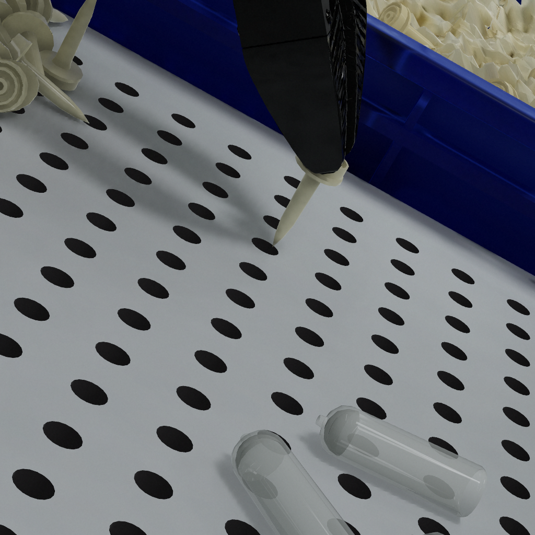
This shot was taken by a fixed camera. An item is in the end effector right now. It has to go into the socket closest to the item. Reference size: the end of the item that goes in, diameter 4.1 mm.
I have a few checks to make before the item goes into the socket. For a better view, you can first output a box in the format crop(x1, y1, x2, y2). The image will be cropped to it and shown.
crop(230, 150, 340, 260)
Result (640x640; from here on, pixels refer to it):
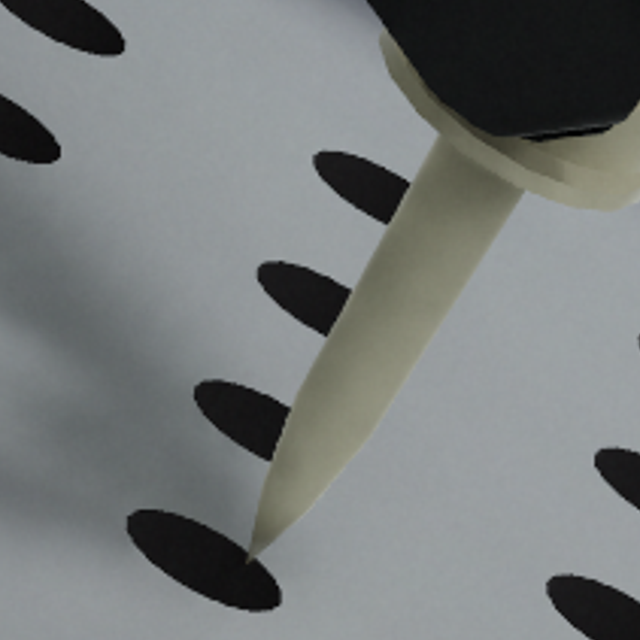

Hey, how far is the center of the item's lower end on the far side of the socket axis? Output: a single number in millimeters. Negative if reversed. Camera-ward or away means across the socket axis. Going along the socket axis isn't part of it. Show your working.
Bottom at [246, 565], socket at [204, 560]
Gap along the axis ≈ 0.4 mm
Pushed straight in, it lands at [243, 570]
Its miss has a component of 10.9 px further from the camera
Scale that way ≈ 6.22 px/mm
Offset = 10.9 / 6.22 = 1.8 mm
So: +1.8

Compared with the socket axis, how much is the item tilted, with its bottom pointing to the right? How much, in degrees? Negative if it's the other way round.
-1

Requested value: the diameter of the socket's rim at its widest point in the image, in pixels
175 px

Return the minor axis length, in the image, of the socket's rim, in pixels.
64 px

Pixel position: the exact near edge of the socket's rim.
[187, 588]

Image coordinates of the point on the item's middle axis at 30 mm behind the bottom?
[492, 143]

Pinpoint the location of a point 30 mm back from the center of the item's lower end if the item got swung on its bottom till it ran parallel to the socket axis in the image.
[488, 139]
